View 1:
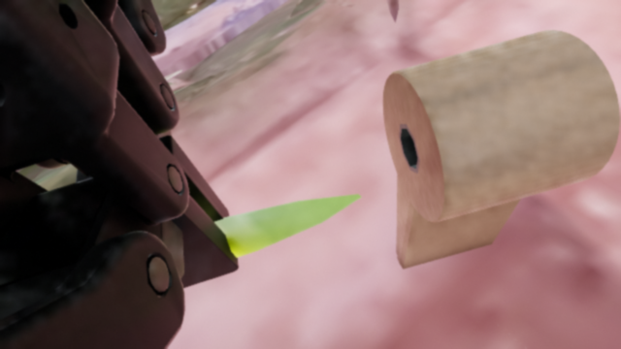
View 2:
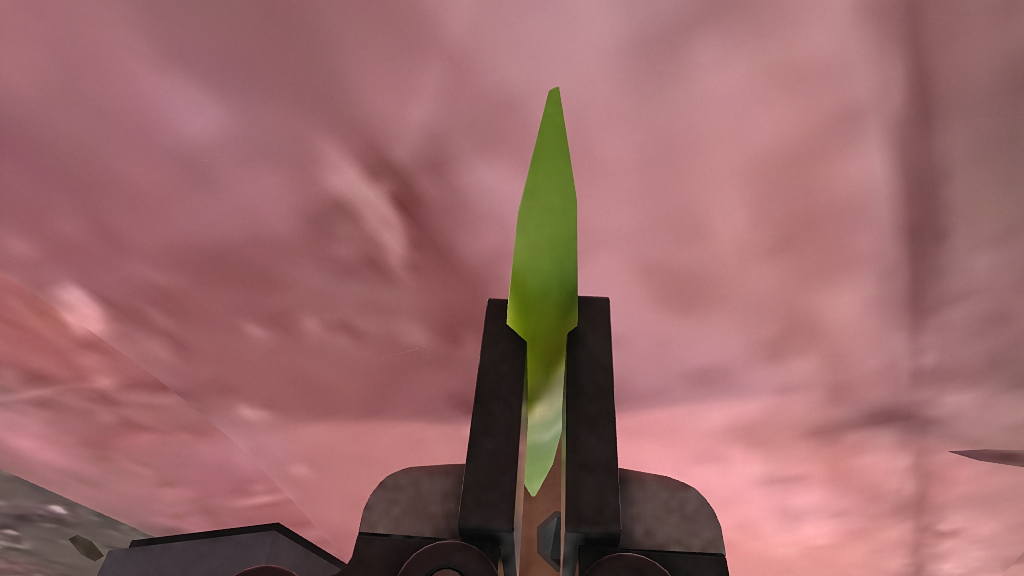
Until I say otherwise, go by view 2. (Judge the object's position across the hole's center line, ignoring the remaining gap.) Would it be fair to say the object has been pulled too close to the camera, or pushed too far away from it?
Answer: pushed
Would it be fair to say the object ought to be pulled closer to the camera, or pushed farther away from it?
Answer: pulled
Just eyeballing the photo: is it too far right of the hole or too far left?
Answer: It's too far left.
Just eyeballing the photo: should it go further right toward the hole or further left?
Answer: It should go further right.
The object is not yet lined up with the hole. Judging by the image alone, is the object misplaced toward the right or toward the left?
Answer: Toward the left
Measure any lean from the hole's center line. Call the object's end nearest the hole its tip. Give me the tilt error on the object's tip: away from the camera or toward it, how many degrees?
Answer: Toward the camera, 2°
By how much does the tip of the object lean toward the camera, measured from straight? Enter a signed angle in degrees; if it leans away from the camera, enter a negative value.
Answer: 2°
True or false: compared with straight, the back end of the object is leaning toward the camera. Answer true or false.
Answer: false
